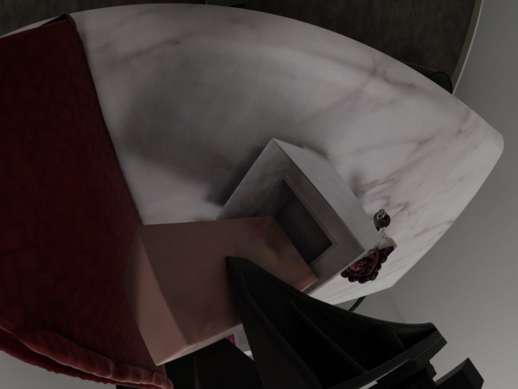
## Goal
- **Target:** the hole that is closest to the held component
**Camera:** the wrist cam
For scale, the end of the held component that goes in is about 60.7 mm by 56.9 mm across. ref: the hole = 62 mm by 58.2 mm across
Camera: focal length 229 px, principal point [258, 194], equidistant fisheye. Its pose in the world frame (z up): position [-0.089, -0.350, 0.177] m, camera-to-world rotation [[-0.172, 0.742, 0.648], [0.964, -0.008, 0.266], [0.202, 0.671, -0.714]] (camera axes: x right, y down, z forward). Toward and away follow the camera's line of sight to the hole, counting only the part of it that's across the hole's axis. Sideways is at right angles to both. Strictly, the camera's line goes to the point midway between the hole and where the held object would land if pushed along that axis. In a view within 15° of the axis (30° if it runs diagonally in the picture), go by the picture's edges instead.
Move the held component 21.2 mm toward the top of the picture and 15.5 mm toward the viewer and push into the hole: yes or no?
Yes. It's already straight, so go ahead.
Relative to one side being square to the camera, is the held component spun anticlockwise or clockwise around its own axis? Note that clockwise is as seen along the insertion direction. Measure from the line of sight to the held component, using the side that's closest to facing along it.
Anticlockwise
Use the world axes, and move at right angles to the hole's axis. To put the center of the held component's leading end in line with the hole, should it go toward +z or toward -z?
-z
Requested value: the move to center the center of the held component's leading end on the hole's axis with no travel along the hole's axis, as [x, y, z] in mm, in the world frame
[-22.4, 4.6, -12.8]
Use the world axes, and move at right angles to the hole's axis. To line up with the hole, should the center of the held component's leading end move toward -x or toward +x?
-x
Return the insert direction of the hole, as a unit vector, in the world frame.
[0.38, 0.85, -0.36]
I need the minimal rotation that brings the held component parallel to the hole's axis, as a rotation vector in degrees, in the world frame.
[2, -1, 0]
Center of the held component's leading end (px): [269, 269]
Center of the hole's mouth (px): [279, 237]
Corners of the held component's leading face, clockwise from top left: [272, 214], [319, 279], [267, 315], [232, 260]
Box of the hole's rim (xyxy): [239, 178, 332, 291]
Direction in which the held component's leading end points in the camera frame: [0.66, 0.01, 0.75]
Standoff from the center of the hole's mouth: 1.0 mm
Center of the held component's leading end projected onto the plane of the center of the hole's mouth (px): [270, 268]
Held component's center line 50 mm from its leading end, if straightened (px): [216, 284]
